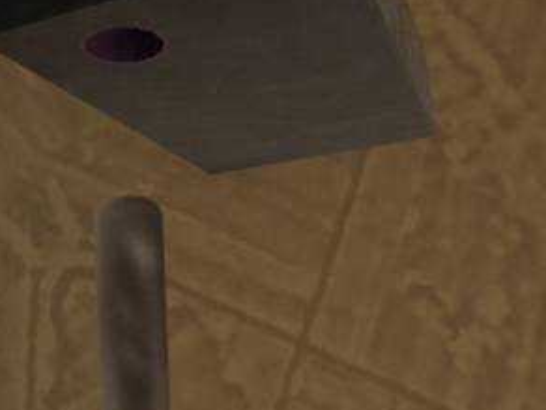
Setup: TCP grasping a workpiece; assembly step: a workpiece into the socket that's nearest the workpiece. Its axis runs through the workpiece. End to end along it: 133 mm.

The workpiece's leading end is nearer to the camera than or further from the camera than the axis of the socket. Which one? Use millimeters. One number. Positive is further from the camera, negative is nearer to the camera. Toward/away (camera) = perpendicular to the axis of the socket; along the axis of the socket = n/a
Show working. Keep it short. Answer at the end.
Leading end at x=126, y=194, socket at x=124, y=45
Gap along the axis ≈ 27.0 mm
Pushed straight in, it lands at x=122, y=51
Its miss has a component of 5.9 px further from the camera
Scale that way ≈ 2.41 px/mm
Offset = 5.9 / 2.41 = 2.4 mm
=> 2.4
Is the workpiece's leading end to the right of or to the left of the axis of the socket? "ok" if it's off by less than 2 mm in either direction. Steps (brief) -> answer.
Leading end at x=126, y=194, socket at x=124, y=45
Gap along the axis ≈ 27.0 mm
Pushed straight in, it lands at x=122, y=51
Its miss has a component of 2.9 px to the left
Scale that way ≈ 5.52 px/mm
Offset = 2.9 / 5.52 = 0.5 mm
=> ok
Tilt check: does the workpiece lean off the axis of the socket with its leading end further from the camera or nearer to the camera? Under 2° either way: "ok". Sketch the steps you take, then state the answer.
If it were straight, the workpiece would be seen about 76° from end-on
It's seen about 88° from end-on
Its tail end leans 88 - 76 = 12° further from the camera, so its leading end points nearer to the camera
=> nearer
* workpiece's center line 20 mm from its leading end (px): x=132, y=309
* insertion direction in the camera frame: [-0.05, -0.97, 0.24]
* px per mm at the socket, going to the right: 5.6
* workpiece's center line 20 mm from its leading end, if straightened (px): x=130, y=310
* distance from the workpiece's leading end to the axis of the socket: 2.5 mm
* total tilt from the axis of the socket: 12°
